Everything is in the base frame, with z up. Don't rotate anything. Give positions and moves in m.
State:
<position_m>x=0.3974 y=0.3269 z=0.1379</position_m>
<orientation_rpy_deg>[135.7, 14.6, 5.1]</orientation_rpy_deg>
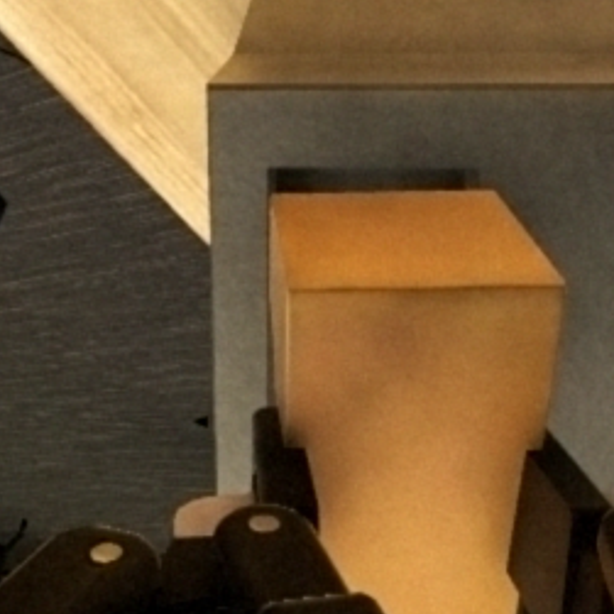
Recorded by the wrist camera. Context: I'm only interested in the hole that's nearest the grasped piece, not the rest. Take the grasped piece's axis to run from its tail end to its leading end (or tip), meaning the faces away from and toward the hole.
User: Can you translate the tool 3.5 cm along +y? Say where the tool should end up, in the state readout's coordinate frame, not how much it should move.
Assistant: x=0.3974 y=0.3619 z=0.1379
